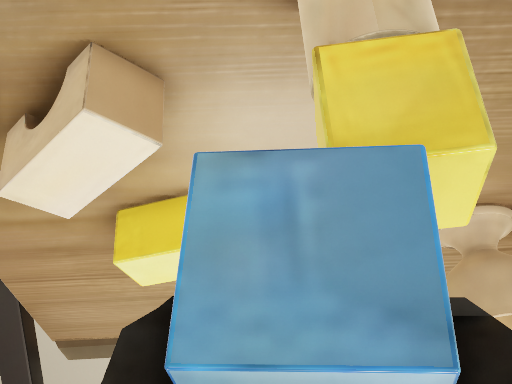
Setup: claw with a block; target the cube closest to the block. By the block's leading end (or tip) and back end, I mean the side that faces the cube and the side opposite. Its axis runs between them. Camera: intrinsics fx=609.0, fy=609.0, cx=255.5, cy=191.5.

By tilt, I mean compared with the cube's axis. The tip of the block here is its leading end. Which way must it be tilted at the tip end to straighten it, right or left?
left

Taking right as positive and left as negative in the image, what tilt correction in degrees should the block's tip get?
-5°

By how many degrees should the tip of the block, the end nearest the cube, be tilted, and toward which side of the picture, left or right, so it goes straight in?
5° to the left

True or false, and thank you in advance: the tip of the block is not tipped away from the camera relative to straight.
False

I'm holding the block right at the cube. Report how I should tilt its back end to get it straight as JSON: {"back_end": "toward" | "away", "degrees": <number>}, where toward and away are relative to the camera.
{"back_end": "away", "degrees": 8}

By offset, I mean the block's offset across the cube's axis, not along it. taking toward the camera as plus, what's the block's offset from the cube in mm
+10.6 mm

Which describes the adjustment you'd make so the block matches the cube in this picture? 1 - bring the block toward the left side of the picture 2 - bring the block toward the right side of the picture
2

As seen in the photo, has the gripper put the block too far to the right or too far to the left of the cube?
It has put it too far to the left.
